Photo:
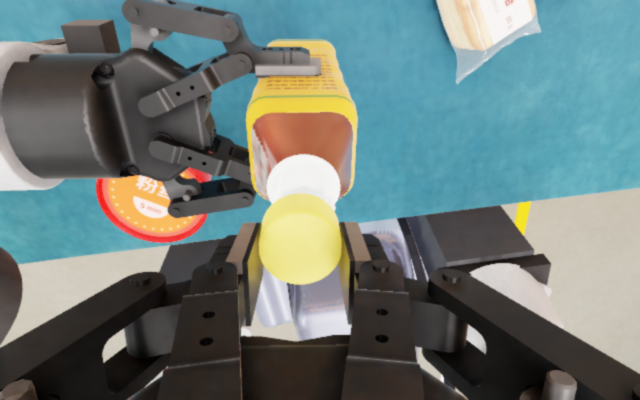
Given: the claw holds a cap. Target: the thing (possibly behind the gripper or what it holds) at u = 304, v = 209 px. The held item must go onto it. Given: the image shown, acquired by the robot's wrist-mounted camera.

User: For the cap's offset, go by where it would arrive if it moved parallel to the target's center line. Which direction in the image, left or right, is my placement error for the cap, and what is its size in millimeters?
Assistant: Left, 1.6 mm
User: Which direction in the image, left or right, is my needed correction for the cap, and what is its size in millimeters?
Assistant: Right, 1.6 mm
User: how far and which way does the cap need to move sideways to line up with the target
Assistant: 1.6 mm right
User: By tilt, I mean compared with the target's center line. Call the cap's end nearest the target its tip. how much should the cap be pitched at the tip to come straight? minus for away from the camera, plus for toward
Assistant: +10°
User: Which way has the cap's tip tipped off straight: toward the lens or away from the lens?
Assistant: Away from the lens, by 10°.
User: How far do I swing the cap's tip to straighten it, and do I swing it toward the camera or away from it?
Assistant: 10°, toward the camera
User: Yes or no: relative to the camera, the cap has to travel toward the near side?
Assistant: Yes
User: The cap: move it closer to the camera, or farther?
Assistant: Closer
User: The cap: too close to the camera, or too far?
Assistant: Too far
